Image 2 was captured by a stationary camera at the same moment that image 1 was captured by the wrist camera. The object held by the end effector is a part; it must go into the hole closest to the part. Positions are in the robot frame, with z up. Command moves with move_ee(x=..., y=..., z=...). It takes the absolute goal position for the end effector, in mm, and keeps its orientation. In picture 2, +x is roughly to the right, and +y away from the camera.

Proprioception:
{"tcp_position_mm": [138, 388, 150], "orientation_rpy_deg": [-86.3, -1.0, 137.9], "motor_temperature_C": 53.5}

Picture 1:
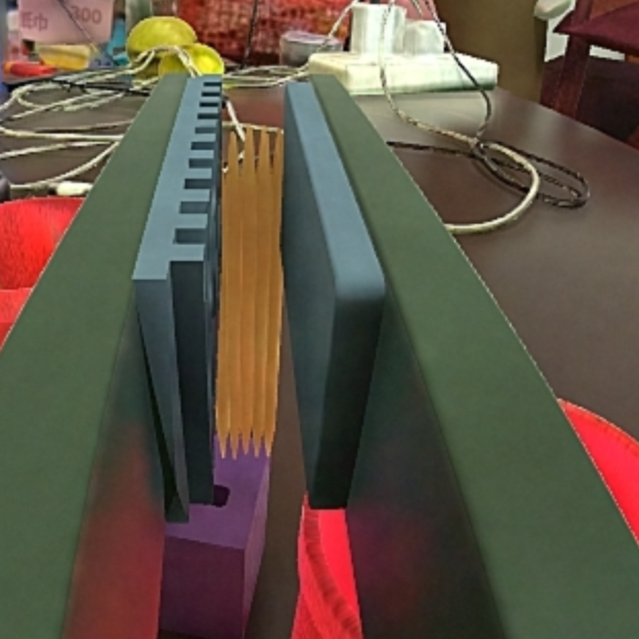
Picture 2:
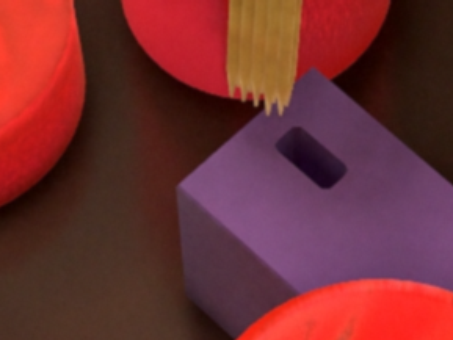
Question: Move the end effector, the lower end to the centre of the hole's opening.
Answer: move_ee(x=145, y=383, z=140)
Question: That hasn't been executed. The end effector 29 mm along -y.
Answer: move_ee(x=138, y=359, z=150)
